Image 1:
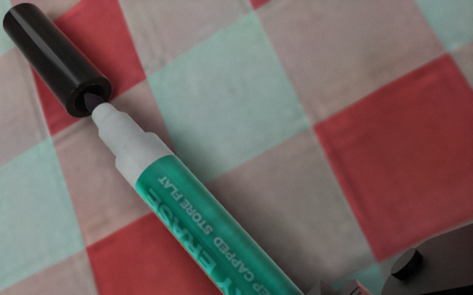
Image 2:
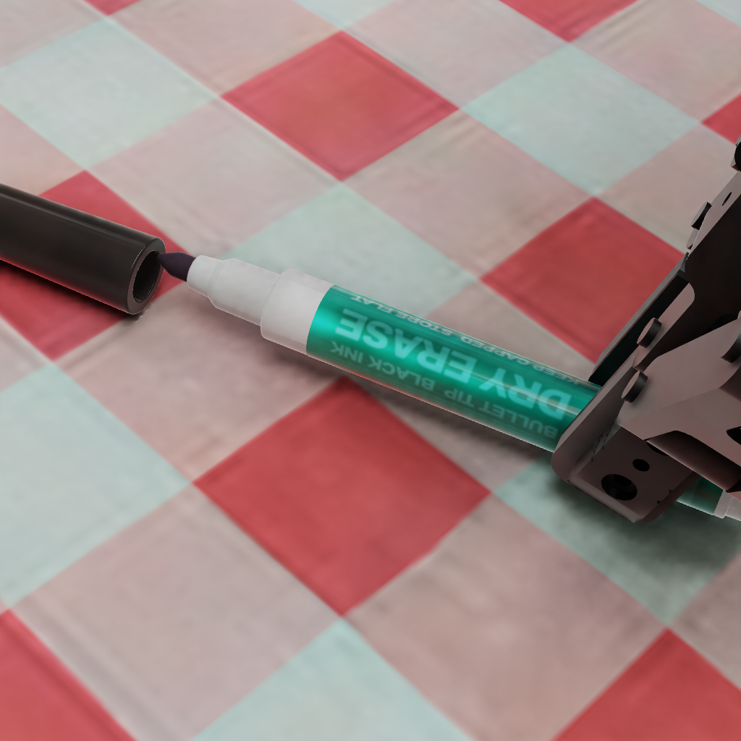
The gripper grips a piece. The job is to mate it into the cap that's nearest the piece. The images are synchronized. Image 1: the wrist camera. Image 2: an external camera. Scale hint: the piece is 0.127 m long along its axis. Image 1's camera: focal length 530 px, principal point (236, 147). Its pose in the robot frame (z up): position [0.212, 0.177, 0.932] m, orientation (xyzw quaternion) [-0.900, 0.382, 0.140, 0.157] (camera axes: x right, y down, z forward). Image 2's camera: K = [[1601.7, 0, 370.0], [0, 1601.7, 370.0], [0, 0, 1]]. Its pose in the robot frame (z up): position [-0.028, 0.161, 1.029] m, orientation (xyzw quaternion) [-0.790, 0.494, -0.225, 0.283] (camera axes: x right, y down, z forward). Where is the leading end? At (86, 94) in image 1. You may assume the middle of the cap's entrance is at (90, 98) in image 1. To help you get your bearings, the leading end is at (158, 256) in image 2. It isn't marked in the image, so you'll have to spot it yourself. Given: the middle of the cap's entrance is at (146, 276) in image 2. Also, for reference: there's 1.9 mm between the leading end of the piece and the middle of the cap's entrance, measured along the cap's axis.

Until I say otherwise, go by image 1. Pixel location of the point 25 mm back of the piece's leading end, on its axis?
(133, 148)
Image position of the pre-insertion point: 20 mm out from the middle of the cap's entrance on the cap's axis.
(125, 139)
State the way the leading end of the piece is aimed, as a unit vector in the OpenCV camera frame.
[-0.65, -0.66, 0.38]
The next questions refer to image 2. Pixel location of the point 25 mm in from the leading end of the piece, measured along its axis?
(270, 300)
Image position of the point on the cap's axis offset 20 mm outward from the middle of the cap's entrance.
(235, 310)
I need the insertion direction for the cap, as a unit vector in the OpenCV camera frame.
[-0.91, -0.35, 0.22]
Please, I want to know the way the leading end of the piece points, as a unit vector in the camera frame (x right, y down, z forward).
[-0.91, -0.36, 0.21]
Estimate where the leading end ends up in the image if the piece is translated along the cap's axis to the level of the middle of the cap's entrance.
(149, 253)
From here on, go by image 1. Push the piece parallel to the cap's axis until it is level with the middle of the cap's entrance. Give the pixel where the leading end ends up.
(82, 90)
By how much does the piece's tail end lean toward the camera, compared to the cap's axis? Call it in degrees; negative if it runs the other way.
-0.7
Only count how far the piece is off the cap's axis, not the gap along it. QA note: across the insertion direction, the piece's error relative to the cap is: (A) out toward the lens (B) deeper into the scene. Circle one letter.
A
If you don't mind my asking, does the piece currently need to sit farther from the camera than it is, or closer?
farther
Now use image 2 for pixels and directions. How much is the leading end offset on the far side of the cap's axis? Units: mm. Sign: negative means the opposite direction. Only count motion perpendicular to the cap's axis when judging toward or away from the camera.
-2.9
